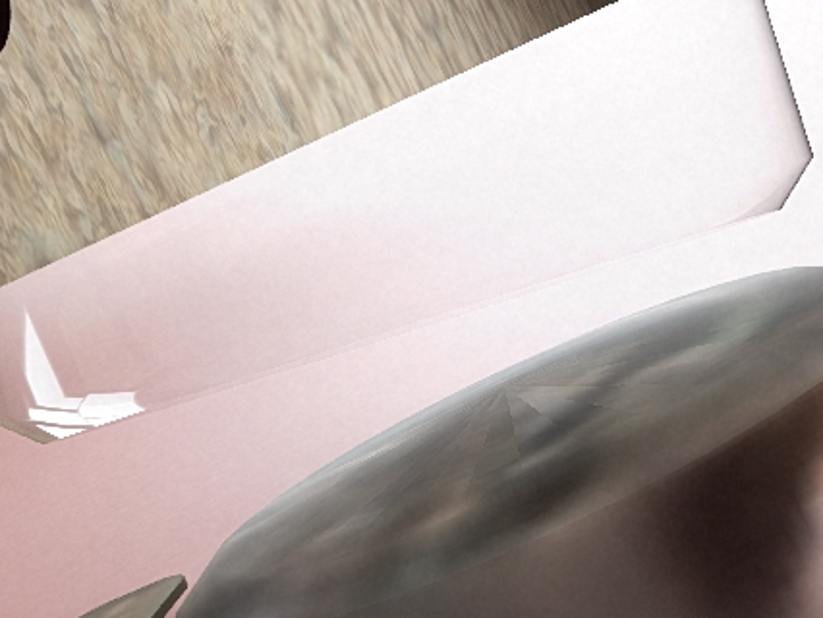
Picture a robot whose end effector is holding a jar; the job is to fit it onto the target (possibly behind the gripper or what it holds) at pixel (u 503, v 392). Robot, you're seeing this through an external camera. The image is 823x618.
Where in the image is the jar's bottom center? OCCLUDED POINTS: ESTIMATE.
[411, 327]
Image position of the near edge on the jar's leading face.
[415, 330]
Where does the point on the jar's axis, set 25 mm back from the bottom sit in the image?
[325, 58]
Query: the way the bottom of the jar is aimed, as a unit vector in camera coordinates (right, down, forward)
[0.30, 0.95, 0.02]
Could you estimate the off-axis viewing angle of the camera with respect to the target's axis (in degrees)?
81 degrees
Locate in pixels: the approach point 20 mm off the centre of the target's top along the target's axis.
[403, 185]
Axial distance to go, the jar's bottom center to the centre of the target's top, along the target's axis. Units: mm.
8.0 mm
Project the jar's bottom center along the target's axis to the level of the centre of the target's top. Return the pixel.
[449, 407]
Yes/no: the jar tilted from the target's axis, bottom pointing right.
No
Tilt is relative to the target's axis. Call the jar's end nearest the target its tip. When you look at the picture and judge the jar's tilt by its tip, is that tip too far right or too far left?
The tip is too far left.
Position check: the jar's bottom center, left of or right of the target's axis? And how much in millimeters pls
Left, 4.8 mm
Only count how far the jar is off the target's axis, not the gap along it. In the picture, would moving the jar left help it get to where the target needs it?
No
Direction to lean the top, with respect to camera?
Toward the camera.
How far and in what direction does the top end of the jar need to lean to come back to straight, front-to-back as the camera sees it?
6° toward the camera
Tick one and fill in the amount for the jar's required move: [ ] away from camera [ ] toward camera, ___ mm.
Toward camera, 5.5 mm
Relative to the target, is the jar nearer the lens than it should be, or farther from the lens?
Farther
